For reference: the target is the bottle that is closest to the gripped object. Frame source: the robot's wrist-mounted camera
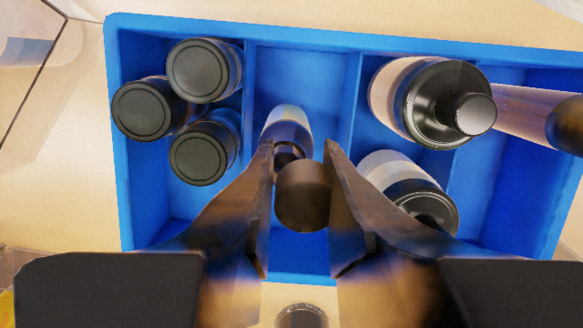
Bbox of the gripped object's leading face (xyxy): [275, 158, 334, 207]
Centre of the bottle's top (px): (284,170)
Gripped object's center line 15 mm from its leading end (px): (306,203)
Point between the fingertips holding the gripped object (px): (305,137)
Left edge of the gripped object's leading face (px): (275,184)
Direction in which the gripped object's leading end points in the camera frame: [0.00, -0.50, 0.86]
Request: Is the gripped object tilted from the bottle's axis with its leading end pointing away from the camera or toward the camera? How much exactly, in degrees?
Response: Toward, 13°
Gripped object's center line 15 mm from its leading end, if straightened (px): (306,196)
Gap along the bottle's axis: 23.7 mm
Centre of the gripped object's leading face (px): (305,184)
